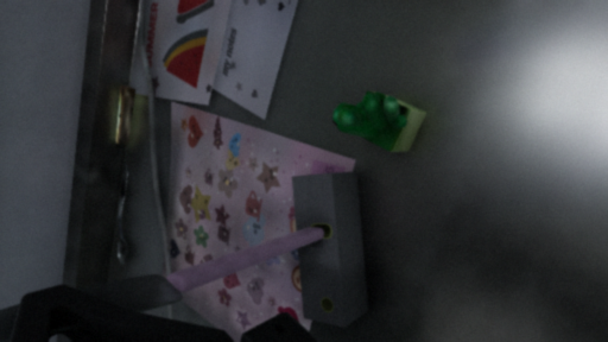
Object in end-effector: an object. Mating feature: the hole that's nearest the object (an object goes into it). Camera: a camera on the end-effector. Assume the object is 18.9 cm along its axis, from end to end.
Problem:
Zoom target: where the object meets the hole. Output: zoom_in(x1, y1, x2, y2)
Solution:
zoom_in(240, 170, 360, 290)
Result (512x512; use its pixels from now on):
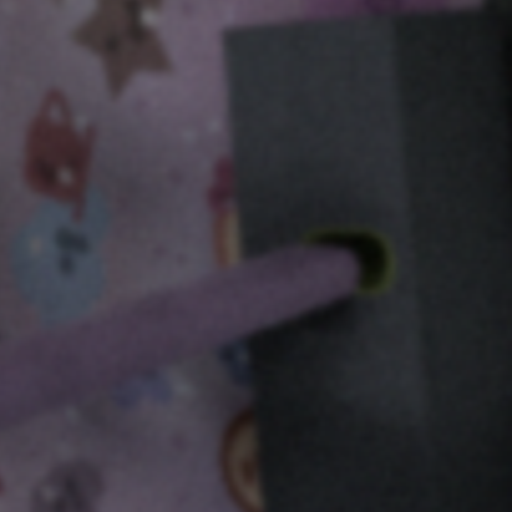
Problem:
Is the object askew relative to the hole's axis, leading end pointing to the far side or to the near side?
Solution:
near side
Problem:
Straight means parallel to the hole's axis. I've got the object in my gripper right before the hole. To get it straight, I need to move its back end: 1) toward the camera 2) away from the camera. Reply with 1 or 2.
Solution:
1
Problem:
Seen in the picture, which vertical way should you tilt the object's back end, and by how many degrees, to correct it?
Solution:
Up, 2°
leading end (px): (329, 266)
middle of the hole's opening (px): (345, 260)
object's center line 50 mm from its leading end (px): (104, 345)
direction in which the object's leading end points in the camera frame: [0.63, -0.09, 0.77]
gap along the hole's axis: 1.9 mm
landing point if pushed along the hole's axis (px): (336, 264)
